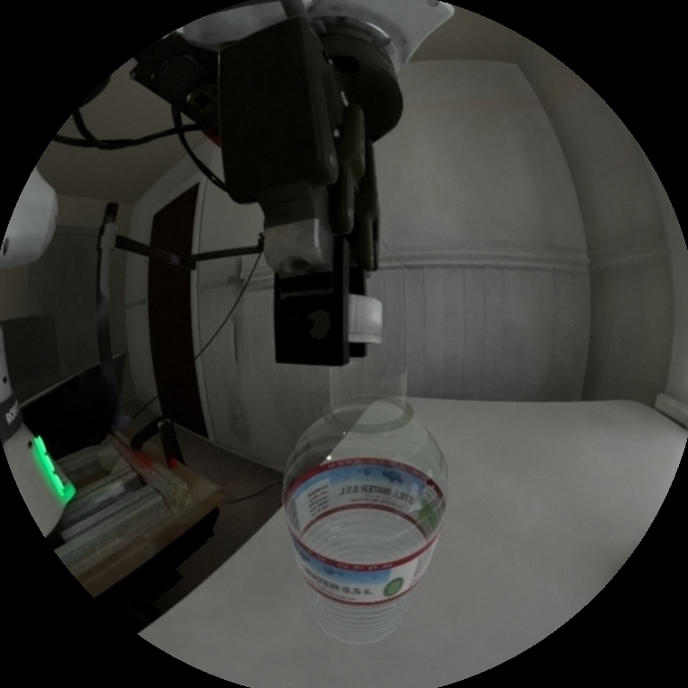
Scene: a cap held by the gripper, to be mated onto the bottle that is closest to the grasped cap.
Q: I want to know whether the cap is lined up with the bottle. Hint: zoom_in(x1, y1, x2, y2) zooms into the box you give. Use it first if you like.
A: zoom_in(220, 260, 420, 460)
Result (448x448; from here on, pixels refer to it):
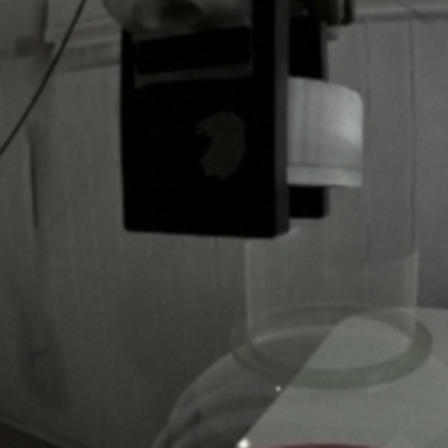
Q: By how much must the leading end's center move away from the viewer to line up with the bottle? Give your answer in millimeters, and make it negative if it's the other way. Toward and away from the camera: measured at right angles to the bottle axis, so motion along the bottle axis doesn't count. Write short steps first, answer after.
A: Leading end at (271, 184), bottle at (331, 333)
Gap along the axis ≈ 20.8 mm
Pushed straight on, it lands at (273, 309)
Its miss has a component of 24.2 px away from the viewer
Scale that way ≈ 2.33 px/mm
Offset = 24.2 / 2.33 = 10.4 mm
=> -10.4
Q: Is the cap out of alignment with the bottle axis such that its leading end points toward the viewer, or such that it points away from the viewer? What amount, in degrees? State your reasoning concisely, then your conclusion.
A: If it were straight, the cap would be seen about 83° from end-on
It's seen about 91° from end-on
Its upper end leans 91 - 83 = 8° away from the viewer, so its leading end points toward the viewer
=> Toward, 8 degrees
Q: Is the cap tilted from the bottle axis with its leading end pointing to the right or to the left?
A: Left
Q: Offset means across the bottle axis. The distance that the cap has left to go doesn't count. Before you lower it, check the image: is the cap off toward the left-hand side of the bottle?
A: Yes
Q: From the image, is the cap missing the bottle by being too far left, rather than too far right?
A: Yes
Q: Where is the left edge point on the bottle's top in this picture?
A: (230, 333)
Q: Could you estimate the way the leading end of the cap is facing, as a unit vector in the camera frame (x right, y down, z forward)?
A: [-0.03, 1.00, -0.01]
